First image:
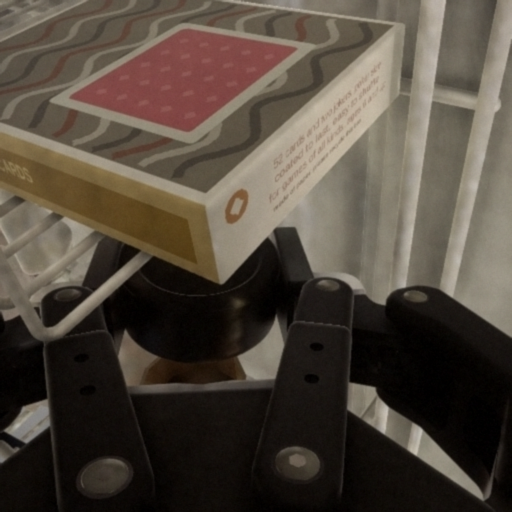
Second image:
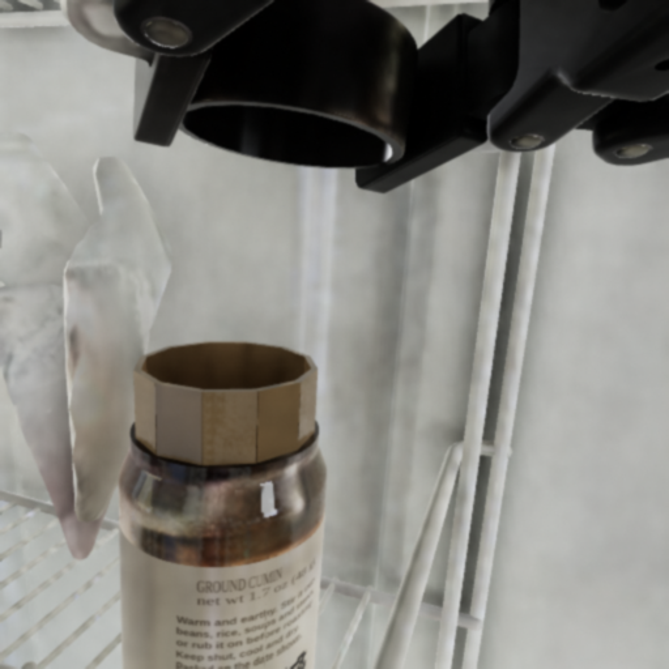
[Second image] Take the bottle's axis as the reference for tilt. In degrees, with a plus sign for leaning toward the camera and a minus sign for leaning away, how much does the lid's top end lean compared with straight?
-8°
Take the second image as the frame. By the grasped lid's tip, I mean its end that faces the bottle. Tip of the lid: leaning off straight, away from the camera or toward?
Toward
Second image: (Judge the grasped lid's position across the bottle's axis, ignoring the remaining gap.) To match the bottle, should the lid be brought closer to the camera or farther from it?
Farther
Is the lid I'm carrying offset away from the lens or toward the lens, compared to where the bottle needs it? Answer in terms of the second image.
It's offset toward the lens.
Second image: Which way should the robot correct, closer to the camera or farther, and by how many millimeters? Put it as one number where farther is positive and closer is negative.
+4 mm
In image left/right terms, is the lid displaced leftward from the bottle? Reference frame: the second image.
No
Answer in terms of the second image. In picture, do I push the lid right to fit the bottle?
No
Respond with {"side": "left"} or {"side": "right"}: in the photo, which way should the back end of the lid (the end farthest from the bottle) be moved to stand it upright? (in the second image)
{"side": "left"}
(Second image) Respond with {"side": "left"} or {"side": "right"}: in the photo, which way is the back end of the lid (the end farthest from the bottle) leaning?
{"side": "right"}
